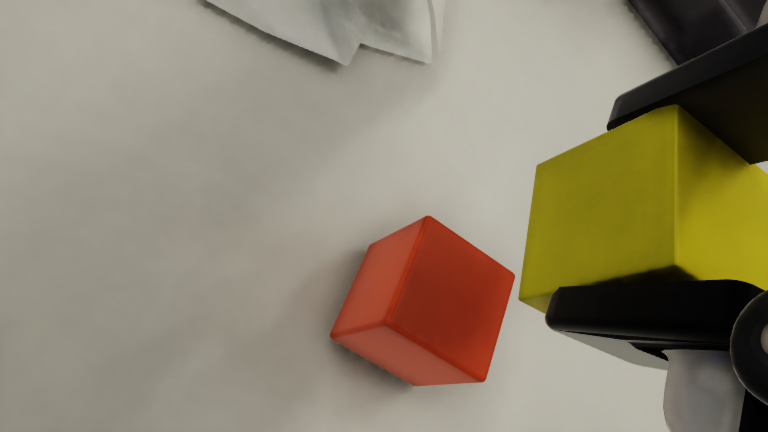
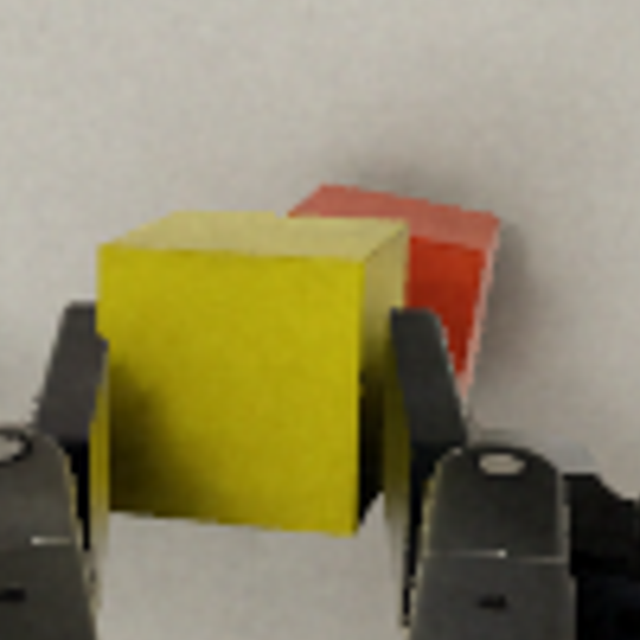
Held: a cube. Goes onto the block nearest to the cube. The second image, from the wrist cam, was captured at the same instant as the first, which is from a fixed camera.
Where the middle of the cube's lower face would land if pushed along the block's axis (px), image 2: (335, 283)
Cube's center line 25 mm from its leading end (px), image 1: (705, 227)
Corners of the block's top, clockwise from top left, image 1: (428, 211), (518, 273), (488, 384), (385, 322)
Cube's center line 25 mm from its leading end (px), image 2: (236, 381)
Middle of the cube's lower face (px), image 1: (581, 260)
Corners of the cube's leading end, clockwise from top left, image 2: (176, 208), (408, 221), (399, 460), (175, 441)

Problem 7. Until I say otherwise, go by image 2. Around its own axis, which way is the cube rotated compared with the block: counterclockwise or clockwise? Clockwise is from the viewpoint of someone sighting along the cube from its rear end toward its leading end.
Counterclockwise

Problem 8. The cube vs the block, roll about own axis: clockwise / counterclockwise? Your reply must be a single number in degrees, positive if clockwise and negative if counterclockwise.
-8
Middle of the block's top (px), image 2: (365, 331)
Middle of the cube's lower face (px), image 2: (288, 334)
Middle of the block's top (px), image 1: (457, 296)

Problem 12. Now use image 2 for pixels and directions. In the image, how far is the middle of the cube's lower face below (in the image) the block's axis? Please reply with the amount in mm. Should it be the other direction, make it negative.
-6.8

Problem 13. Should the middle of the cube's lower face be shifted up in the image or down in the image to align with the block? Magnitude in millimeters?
Down, 6.8 mm

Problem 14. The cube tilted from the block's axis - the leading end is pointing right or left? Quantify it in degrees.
0°
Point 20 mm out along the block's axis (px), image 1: (516, 279)
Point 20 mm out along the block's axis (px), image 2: (339, 367)
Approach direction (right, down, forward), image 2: [0.16, -0.23, 0.96]
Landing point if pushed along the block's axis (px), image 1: (482, 288)
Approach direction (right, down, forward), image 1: [-0.50, 0.29, 0.82]

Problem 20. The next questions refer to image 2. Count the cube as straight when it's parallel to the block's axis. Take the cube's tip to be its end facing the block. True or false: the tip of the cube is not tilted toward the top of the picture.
True

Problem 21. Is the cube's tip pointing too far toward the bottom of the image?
Yes
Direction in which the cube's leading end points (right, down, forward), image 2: [0.17, -0.20, 0.97]
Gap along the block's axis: 30.4 mm
